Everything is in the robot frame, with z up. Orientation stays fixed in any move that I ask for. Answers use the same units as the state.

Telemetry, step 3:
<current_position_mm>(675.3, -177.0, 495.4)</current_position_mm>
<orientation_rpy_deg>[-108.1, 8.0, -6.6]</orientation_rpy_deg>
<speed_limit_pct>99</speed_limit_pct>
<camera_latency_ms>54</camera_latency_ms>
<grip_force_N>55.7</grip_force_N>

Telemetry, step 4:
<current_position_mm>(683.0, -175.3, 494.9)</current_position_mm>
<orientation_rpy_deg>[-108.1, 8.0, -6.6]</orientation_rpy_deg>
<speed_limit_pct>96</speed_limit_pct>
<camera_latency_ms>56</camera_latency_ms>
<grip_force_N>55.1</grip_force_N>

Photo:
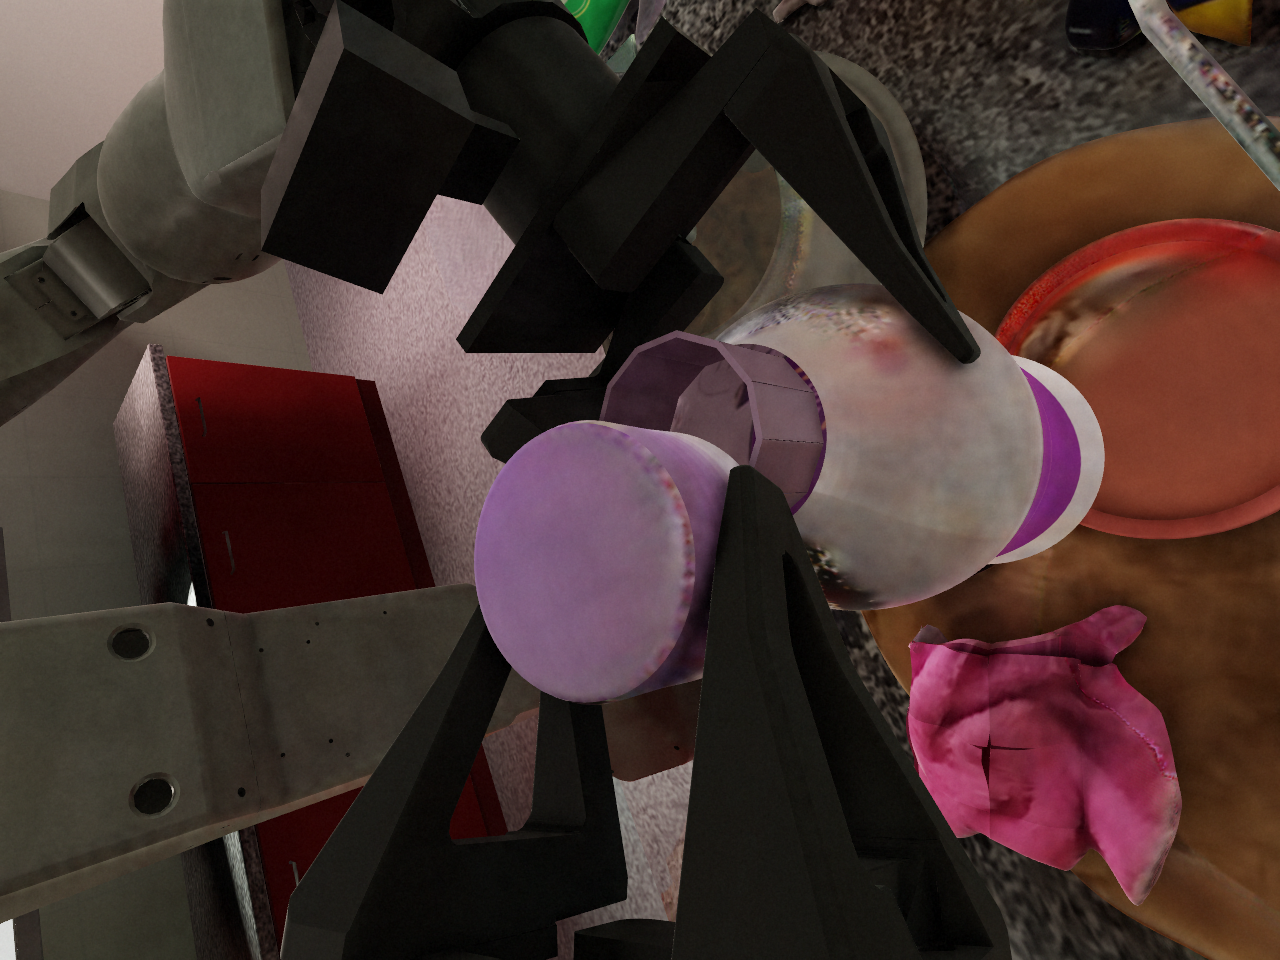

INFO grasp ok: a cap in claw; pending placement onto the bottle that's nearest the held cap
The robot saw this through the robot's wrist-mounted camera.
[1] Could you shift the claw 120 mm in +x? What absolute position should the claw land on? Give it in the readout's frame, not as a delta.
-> (803.0, -175.3, 494.9)
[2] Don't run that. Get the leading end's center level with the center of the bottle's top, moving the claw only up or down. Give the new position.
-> (683.0, -175.3, 488.7)
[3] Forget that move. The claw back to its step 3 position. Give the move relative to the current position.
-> (-7.7, -1.7, 0.5)
